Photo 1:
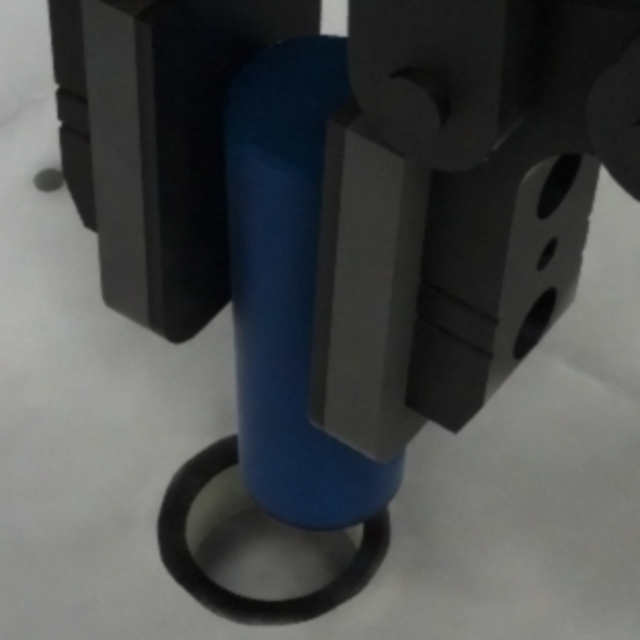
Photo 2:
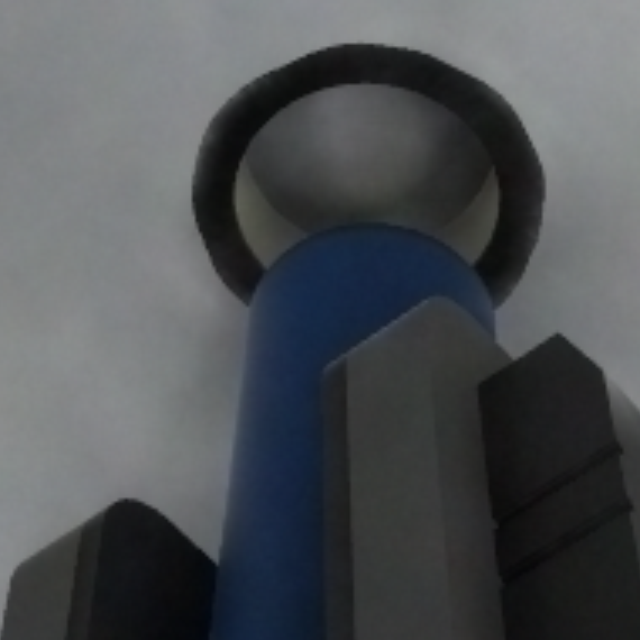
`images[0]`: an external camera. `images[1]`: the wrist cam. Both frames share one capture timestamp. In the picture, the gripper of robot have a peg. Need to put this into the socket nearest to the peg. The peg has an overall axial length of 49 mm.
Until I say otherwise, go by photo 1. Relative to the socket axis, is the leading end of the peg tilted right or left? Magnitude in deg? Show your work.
Leading end at (322, 465)
30 mm back along its center line: (322, 258)
If it were straight, that would be at (320, 258)
The difference has a component of 2.2 px right
At about 11.85 px/mm, that's 2.2 / 11.85 = 0.2 mm
Its back end leans asin(0.2 / 30) = 0° that way
Answer: 0°

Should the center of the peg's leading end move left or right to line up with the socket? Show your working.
Leading end at (322, 465), socket at (274, 524)
Gap along the axis ≈ 7.1 mm
Pushed straight in, it lands at (322, 507)
Its miss has a component of 48.5 px right
Scale that way ≈ 10.37 px/mm
Offset = 48.5 / 10.37 = 4.7 mm
Answer: left

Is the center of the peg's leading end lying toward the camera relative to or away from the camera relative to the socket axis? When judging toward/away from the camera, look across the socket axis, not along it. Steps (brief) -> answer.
Photo 1: leading end at (322, 465), socket at (274, 524)
Photo 2: leading end at (371, 326), socket at (366, 202)
Let g be the gap along the axis, d the offset away from photo 1's camera, and s the offset to the right in photo 1
s ≈ 4.7 mm
In photo 1 it looks 5.3 mm out along the axis: 0.56 g + 0.83 d - 0.02 s = 5.3
In photo 2 it looks 0.6 mm across the axis (right is positive): 0.97 d - 0.22 s = 0.6
Solving: g = 7.1 mm, d = 1.7 mm
Answer: away

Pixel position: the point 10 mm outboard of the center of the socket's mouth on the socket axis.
(272, 463)

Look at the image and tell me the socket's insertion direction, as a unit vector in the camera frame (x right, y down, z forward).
[-0.03, 0.65, 0.76]

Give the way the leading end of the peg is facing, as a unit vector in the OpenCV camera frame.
[-0.03, 0.65, 0.76]

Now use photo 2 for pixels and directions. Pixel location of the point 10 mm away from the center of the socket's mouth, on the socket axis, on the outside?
(363, 282)

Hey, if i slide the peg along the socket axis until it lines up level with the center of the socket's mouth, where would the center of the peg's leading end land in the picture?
(373, 269)
